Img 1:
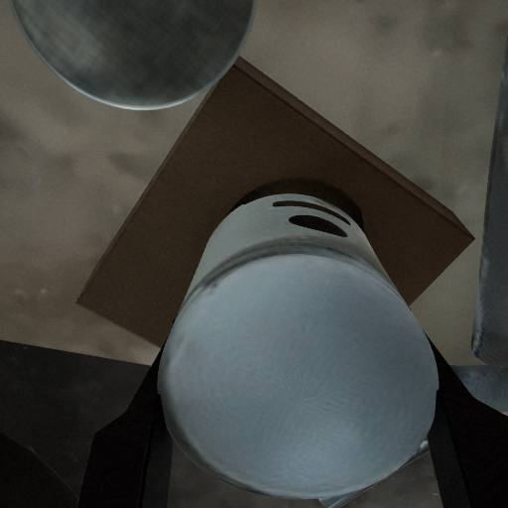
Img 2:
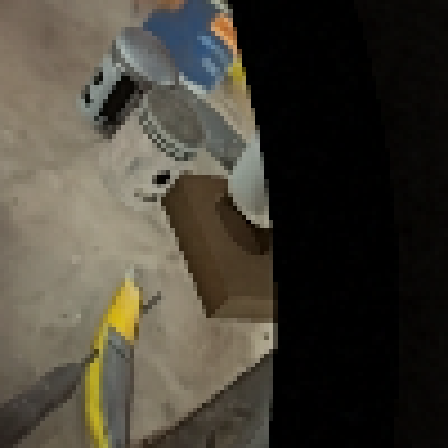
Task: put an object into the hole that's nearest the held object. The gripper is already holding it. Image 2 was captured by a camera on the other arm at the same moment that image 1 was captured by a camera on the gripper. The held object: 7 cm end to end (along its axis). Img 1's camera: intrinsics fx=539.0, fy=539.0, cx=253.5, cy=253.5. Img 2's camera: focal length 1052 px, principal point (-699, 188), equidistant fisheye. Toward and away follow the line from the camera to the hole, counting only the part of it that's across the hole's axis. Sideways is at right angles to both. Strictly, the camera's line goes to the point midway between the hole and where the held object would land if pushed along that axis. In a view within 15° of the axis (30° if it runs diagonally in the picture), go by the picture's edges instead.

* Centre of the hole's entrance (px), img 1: (291, 252)
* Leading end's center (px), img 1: (285, 277)
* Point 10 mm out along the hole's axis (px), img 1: (293, 266)
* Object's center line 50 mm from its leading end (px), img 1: (292, 355)
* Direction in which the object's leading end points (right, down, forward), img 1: [0.02, -0.32, 0.95]
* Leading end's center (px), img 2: (258, 200)
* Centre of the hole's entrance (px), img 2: (243, 223)
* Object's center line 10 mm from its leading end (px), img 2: (264, 190)
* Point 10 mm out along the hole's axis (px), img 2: (251, 214)
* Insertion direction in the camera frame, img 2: [-0.02, 0.61, 0.79]
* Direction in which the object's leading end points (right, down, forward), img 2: [0.09, 0.70, 0.71]
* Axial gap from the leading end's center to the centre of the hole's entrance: 24.7 mm
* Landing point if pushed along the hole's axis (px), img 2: (238, 221)
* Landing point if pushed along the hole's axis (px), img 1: (281, 243)

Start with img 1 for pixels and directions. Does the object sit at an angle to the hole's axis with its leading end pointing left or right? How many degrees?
0°

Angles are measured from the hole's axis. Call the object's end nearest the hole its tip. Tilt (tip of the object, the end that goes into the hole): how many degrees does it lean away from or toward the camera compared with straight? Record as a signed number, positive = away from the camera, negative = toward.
9°

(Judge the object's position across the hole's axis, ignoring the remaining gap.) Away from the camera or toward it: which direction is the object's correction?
Away from the camera.
